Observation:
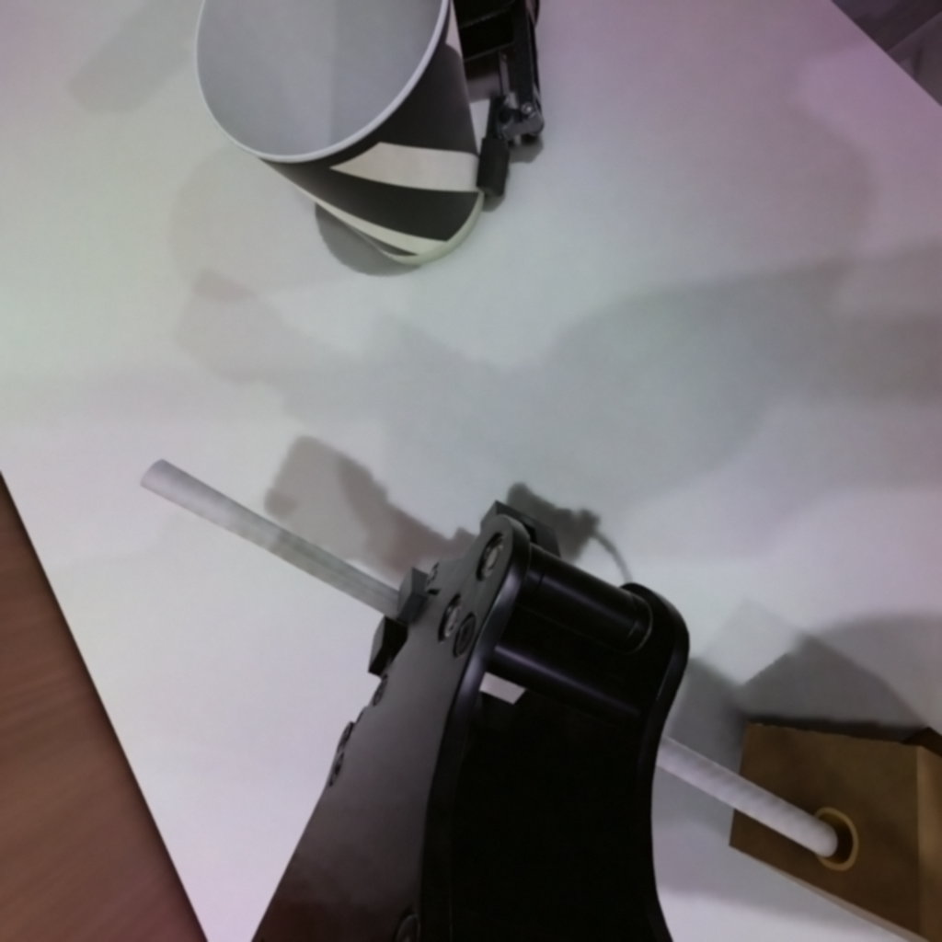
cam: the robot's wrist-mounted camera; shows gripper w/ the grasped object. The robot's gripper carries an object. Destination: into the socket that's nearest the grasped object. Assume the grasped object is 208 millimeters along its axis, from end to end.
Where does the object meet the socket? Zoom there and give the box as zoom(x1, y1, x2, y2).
zoom(760, 770, 900, 910)
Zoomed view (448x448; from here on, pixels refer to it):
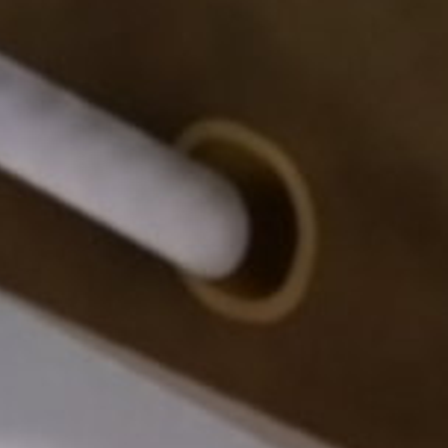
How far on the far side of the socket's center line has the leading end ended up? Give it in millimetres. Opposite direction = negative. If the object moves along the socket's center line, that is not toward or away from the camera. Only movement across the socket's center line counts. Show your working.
Leading end at (206, 223), socket at (233, 216)
Gap along the axis ≈ 0.5 mm
Pushed straight in, it lands at (211, 225)
Its miss has a component of 21.3 px further from the camera
Scale that way ≈ 12.33 px/mm
Offset = 21.3 / 12.33 = 1.7 mm
=> 1.7
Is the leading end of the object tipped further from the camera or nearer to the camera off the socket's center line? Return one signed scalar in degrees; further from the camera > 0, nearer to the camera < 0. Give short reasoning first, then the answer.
Leading end at (206, 223)
10 mm back along its center line: (104, 167)
If it were straight, that would be at (105, 167)
The difference has a component of 0.9 px further from the camera
At about 11.29 px/mm, that's 0.9 / 11.29 = 0.1 mm
Its back end leans asin(0.1 / 10) = 1° that way, so its leading end points nearer to the camera
=> -1
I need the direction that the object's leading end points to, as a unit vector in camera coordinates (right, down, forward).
[0.88, 0.48, 0.01]
